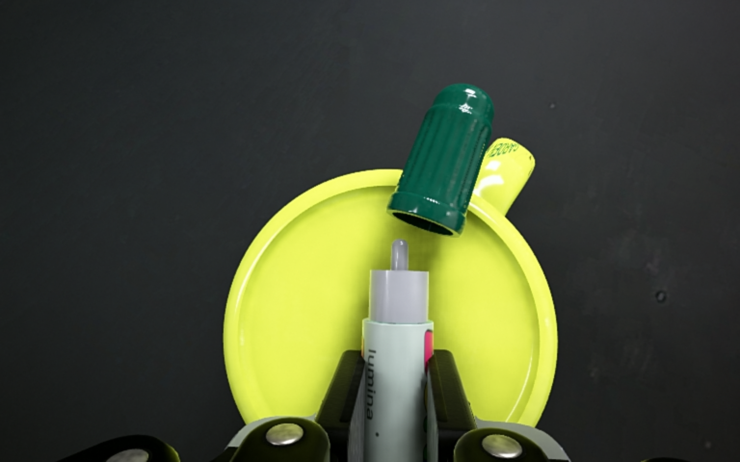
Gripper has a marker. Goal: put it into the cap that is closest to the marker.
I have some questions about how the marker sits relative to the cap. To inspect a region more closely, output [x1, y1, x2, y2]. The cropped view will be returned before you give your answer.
[200, 110, 520, 430]
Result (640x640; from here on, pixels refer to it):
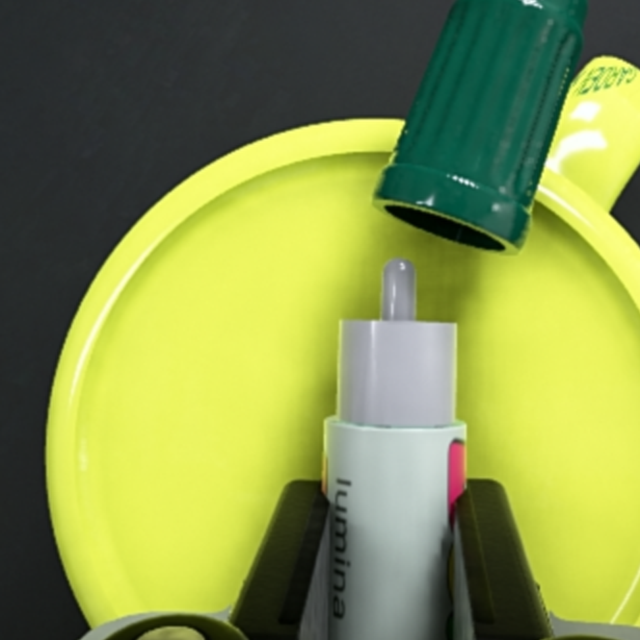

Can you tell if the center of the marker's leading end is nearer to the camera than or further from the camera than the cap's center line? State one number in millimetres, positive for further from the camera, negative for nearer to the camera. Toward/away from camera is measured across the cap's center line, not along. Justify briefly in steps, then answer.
Leading end at (399, 257), cap at (444, 228)
Gap along the axis ≈ 4.9 mm
Pushed straight in, it lands at (413, 218)
Its miss has a component of 0.8 px further from the camera
Scale that way ≈ 1.32 px/mm
Offset = 0.8 / 1.32 = 0.6 mm
Answer: 0.6

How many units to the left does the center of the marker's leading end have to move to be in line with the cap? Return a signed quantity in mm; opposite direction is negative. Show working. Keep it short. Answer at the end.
Leading end at (399, 257), cap at (444, 228)
Gap along the axis ≈ 4.9 mm
Pushed straight in, it lands at (413, 218)
Its miss has a component of 32.2 px to the left
Scale that way ≈ 8.6 px/mm
Offset = 32.2 / 8.6 = 3.7 mm
Answer: -3.7

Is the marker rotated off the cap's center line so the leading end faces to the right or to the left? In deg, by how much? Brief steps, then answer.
Leading end at (399, 257)
30 mm back along its center line: (395, 521)
If it were straight, that would be at (309, 504)
The difference has a component of 86.0 px to the right
At about 8.92 px/mm, that's 86.0 / 8.92 = 9.6 mm
Its back end leans asin(9.6 / 30) = 19° that way, so its leading end points to the left
Answer: 19° left

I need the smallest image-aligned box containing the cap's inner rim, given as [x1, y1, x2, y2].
[384, 204, 506, 251]

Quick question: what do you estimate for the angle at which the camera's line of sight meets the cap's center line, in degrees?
81

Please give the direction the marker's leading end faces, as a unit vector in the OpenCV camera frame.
[0.02, -0.99, 0.11]

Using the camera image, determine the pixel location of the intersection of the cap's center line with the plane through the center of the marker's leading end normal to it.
(430, 267)

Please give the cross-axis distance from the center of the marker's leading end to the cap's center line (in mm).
3.8
